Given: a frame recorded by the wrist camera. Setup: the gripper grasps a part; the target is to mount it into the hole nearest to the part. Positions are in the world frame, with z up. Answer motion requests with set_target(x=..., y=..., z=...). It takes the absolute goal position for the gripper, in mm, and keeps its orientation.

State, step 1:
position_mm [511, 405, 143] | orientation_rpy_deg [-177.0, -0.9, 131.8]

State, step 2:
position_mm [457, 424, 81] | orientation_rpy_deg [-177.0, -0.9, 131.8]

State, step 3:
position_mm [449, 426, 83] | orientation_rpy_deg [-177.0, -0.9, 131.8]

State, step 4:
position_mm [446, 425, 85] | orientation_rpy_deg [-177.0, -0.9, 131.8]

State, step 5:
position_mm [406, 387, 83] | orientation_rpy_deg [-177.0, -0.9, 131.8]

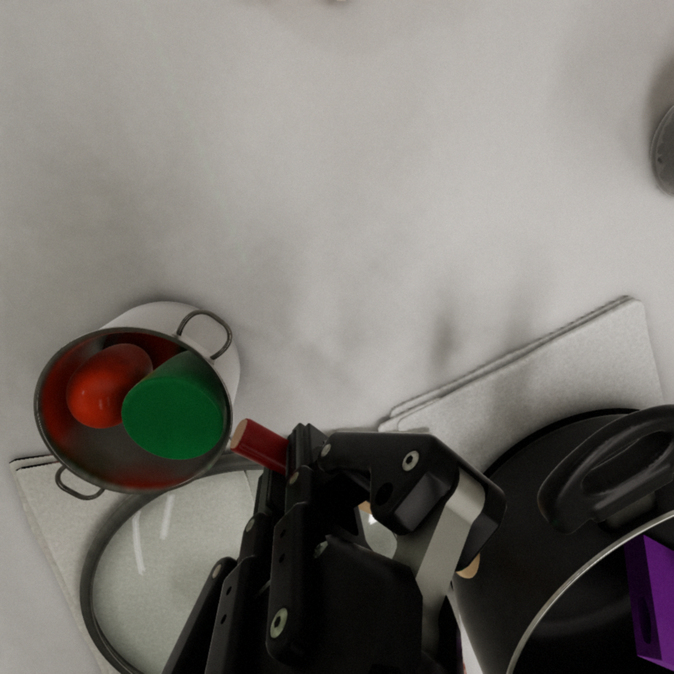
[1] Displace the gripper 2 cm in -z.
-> set_target(x=406, y=387, z=63)
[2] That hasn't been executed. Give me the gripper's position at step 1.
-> [511, 405, 143]
